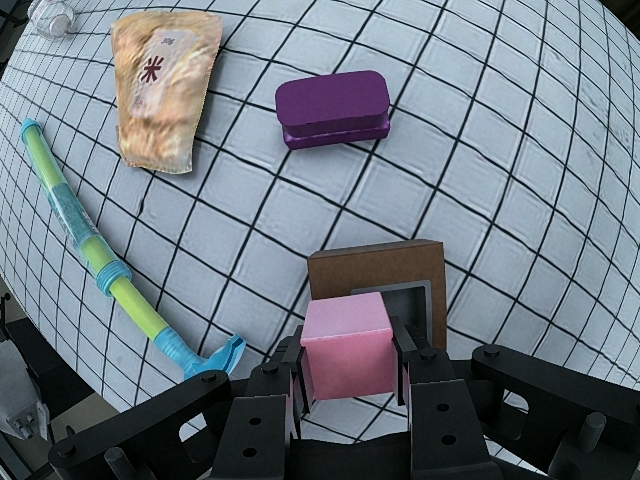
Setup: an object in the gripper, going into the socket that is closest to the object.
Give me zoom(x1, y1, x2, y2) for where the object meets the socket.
zoom(270, 220, 510, 460)
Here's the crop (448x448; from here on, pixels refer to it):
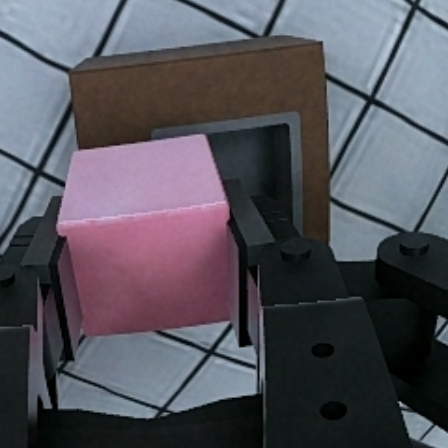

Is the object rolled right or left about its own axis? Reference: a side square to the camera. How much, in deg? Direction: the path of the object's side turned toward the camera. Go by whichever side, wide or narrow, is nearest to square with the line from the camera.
4° left

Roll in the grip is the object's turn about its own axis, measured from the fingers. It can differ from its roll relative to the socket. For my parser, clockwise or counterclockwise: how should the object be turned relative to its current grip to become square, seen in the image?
clockwise

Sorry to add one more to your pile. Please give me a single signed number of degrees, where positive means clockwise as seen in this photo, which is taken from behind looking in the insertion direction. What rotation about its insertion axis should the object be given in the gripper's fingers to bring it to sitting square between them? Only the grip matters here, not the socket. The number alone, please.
2

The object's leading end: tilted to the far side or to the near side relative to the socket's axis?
near side

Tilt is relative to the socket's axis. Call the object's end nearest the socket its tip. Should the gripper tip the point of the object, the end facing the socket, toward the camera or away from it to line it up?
Away from it

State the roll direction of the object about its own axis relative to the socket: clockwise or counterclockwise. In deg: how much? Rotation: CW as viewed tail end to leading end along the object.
2° counterclockwise

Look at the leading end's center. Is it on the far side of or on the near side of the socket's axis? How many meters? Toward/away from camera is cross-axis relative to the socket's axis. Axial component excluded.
0.0062 m to the near side

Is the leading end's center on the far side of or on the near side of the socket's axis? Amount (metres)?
0.0062 m to the near side

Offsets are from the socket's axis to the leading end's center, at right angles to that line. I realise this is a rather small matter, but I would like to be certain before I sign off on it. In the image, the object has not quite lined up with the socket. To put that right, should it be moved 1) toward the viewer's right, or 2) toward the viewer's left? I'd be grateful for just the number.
1

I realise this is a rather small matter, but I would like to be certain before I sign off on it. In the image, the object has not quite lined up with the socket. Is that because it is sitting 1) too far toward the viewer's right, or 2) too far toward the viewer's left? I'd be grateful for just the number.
2

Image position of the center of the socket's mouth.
(231, 190)

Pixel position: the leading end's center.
(147, 196)

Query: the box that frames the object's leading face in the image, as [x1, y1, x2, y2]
[71, 131, 214, 252]

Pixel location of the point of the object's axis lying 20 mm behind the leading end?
(149, 243)

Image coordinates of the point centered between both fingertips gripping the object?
(149, 237)

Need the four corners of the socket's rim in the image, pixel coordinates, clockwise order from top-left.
(162, 139), (289, 122), (293, 235), (173, 252)

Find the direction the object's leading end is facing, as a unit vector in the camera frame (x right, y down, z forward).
[0.06, -0.24, 0.97]

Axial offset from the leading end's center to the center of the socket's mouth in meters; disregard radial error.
0.0061 m

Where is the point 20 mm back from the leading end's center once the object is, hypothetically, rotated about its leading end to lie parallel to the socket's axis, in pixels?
(146, 228)

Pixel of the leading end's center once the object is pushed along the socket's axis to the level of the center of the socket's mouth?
(147, 188)
